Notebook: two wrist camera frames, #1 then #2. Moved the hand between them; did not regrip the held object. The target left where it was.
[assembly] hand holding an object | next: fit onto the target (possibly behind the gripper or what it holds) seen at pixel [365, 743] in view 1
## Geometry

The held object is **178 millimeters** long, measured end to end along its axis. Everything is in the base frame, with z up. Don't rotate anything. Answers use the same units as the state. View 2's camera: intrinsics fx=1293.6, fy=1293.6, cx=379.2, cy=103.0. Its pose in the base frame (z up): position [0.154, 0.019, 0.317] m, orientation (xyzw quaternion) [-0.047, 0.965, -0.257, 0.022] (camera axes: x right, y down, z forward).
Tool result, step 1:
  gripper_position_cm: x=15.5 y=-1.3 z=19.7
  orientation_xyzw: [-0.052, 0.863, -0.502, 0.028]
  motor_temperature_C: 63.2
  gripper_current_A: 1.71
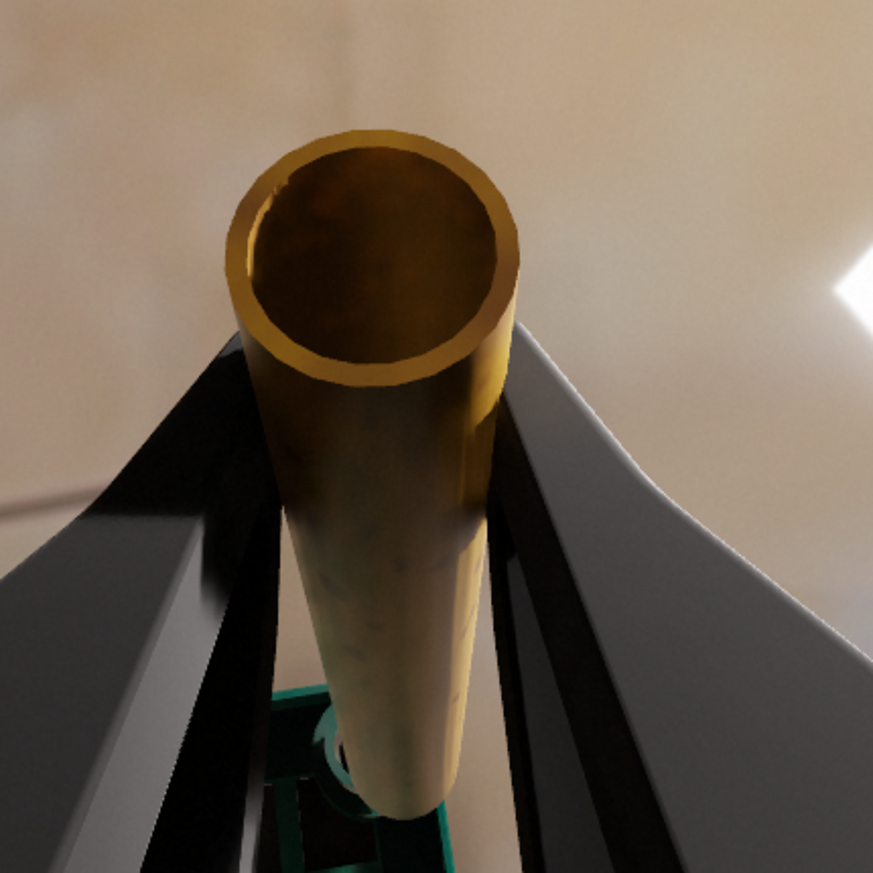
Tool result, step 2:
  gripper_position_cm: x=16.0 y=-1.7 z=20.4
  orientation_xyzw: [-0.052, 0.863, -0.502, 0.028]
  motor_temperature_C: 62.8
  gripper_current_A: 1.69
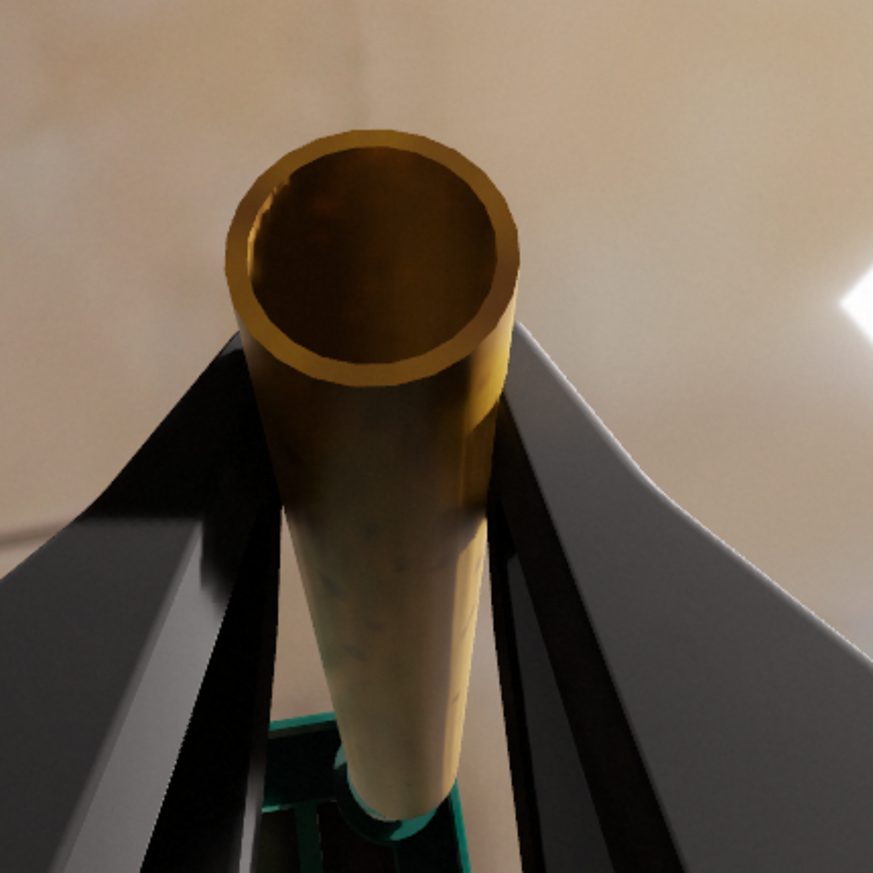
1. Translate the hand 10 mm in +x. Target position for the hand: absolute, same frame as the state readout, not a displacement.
x=17.0 y=-1.7 z=20.4
